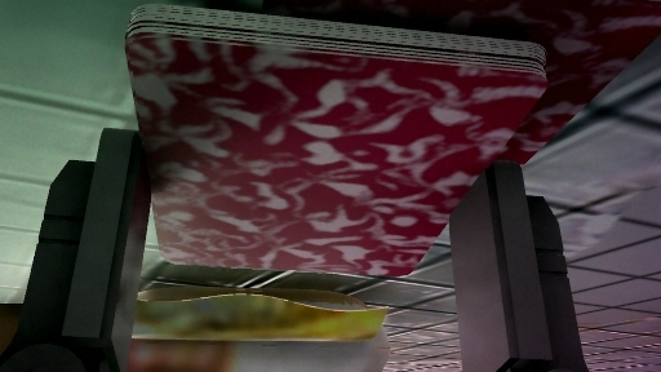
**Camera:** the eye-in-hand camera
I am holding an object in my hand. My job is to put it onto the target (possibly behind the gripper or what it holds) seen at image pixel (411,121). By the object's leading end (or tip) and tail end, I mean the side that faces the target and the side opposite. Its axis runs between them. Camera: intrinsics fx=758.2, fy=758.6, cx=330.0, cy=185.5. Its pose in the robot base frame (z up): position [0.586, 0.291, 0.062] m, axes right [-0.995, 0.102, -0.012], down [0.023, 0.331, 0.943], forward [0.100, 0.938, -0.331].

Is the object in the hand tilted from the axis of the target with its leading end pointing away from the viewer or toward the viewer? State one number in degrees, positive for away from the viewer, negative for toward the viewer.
6
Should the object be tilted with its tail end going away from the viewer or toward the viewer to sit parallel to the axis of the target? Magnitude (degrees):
away, 6°
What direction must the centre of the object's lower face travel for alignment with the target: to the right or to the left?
right
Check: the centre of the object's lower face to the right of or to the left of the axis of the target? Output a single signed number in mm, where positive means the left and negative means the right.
18.8
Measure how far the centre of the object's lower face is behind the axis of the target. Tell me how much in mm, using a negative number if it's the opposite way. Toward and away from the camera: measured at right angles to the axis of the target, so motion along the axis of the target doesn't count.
2.8
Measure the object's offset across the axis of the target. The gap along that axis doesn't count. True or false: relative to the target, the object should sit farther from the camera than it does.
False
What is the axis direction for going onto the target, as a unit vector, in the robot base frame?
[0.00, 0.00, -1.00]
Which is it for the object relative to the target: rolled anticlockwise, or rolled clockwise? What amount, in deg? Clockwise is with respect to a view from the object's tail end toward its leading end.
clockwise, 1°
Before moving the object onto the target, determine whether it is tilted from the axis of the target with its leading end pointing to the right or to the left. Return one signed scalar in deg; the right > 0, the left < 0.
0
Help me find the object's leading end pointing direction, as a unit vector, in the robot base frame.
[0.01, 0.10, -0.99]
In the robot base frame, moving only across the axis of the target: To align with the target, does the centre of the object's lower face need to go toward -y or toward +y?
-y
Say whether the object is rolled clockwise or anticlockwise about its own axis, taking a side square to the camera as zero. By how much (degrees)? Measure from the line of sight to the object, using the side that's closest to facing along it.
clockwise, 6°
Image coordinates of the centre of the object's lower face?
[309, 169]
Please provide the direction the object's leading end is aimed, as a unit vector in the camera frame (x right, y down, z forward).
[0.01, -0.90, 0.43]
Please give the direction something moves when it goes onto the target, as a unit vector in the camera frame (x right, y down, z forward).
[0.01, -0.94, 0.33]
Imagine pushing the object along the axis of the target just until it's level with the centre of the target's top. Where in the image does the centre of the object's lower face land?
[309, 128]
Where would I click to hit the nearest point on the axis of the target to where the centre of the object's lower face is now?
[412, 163]
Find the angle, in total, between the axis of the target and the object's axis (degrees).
6°
